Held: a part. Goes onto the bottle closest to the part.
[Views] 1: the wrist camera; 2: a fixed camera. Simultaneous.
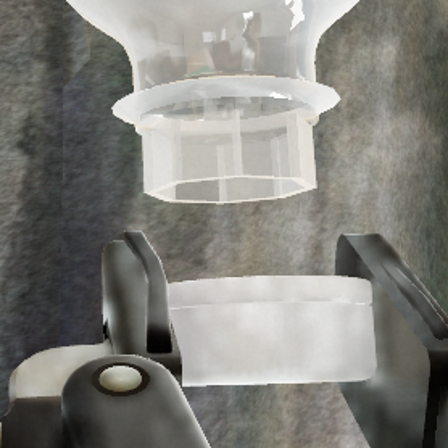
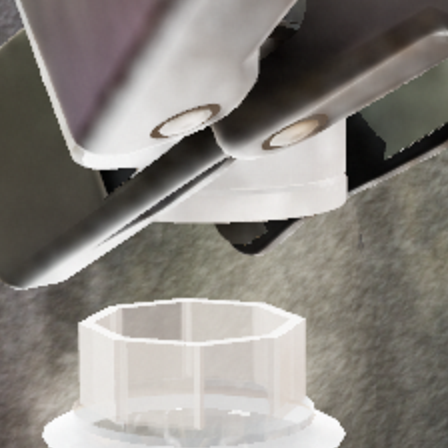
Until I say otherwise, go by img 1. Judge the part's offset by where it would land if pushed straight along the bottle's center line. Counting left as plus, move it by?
2.9 mm

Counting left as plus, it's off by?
-2.9 mm

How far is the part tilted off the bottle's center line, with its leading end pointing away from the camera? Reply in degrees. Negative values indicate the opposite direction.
0

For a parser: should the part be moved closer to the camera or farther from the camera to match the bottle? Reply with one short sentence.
It should be moved farther from the camera.

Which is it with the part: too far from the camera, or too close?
Too close to the camera, 3.6 mm.

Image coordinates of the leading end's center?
(258, 286)

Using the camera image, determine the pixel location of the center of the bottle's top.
(231, 190)

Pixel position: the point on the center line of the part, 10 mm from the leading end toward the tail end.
(263, 365)

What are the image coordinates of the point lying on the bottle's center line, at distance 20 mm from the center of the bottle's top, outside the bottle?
(240, 341)

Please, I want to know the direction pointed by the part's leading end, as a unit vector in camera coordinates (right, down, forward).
[-0.03, -0.96, 0.27]

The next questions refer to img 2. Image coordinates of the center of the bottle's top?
(191, 320)

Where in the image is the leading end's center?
(203, 200)

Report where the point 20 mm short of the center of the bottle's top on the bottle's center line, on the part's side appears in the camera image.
(189, 129)

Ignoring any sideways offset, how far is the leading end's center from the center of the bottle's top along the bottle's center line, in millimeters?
13.2 mm

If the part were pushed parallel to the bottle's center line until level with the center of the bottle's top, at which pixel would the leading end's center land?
(204, 329)

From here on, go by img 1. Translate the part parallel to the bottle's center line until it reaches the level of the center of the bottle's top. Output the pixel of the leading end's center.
(252, 184)
